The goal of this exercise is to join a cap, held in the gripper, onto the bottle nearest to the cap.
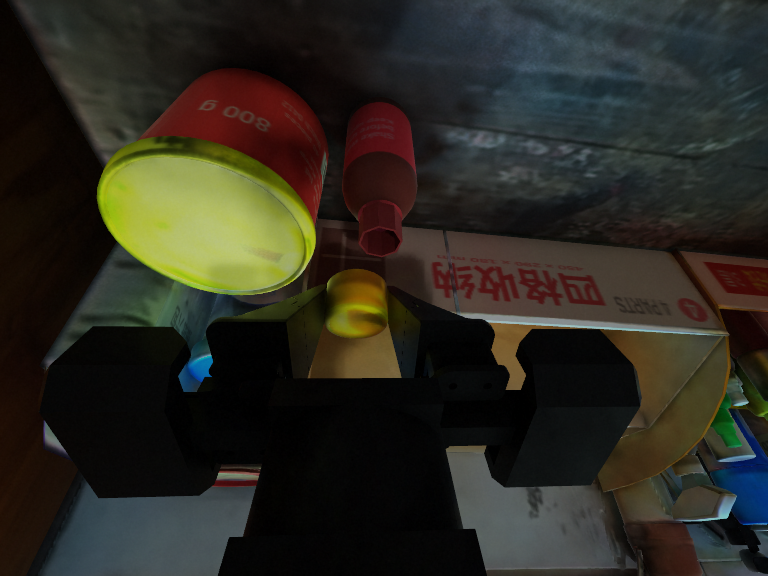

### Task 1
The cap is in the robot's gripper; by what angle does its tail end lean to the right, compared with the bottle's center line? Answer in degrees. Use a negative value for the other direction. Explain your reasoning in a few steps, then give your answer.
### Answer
Leading end at (357, 285)
20 mm back along its center line: (356, 315)
If it were straight, that would be at (356, 315)
The difference has a component of 0.3 px to the right
At about 1.86 px/mm, that's 0.3 / 1.86 = 0.2 mm
Its tail end leans asin(0.2 / 20) = 1° that way, so its leading end points to the left
So: +1

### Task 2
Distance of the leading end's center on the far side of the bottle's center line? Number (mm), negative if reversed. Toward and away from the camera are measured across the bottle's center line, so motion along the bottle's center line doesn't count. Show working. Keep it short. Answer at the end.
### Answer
Leading end at (357, 285), bottle at (380, 242)
Gap along the axis ≈ 37.8 mm
Pushed straight on, it lands at (359, 238)
Its miss has a component of 3.4 px nearer to the camera
Scale that way ≈ 1.1 px/mm
Offset = 3.4 / 1.1 = 3.1 mm
So: -3.1
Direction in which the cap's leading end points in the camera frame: [-0.02, -0.80, 0.60]
